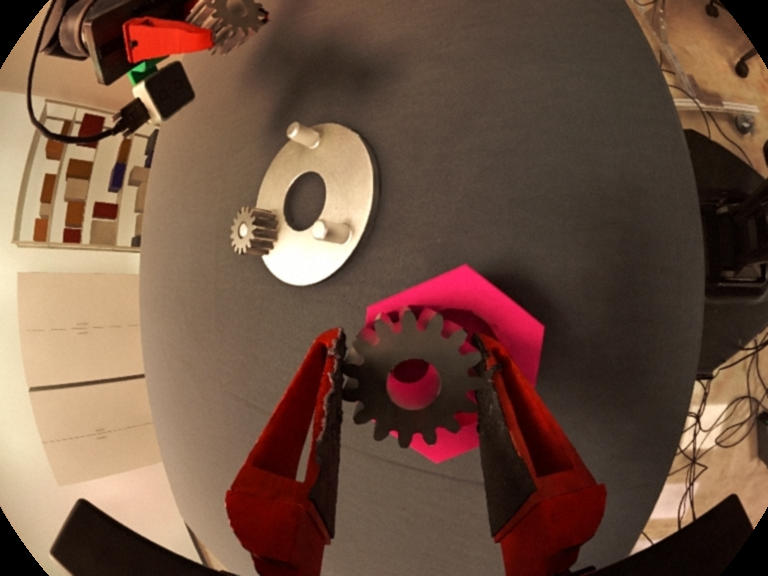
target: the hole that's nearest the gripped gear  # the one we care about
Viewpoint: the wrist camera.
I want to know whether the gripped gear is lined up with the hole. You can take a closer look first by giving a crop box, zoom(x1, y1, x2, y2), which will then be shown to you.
zoom(240, 210, 600, 570)
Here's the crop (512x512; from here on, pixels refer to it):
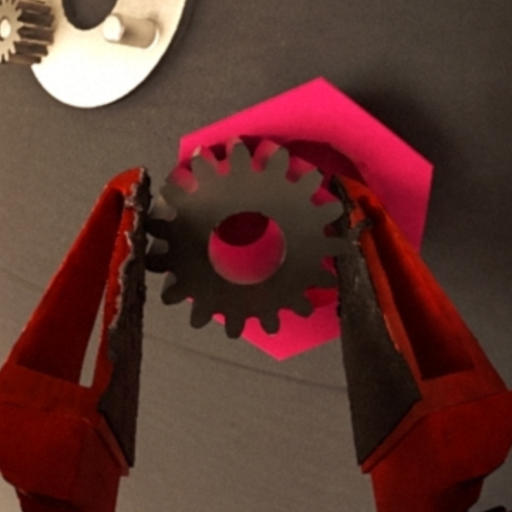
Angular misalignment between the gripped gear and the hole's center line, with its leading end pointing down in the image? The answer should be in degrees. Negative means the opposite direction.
-2
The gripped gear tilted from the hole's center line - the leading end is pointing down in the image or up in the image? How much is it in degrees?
2° up
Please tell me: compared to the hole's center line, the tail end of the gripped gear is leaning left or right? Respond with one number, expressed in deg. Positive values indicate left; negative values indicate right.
-3
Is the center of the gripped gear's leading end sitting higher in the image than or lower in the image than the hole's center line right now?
Higher
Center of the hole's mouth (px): x=303, y=228
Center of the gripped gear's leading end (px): x=239, y=218
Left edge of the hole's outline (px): x=214, y=229
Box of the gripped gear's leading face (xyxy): [158, 135, 320, 292]
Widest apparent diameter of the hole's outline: 176 px
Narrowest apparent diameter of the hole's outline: 167 px
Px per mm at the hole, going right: 3.8
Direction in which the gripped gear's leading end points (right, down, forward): [0.02, 0.01, 1.00]
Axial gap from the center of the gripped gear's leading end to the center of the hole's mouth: 1.8 mm
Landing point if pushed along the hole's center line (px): x=239, y=216
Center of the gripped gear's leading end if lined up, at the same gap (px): x=304, y=230
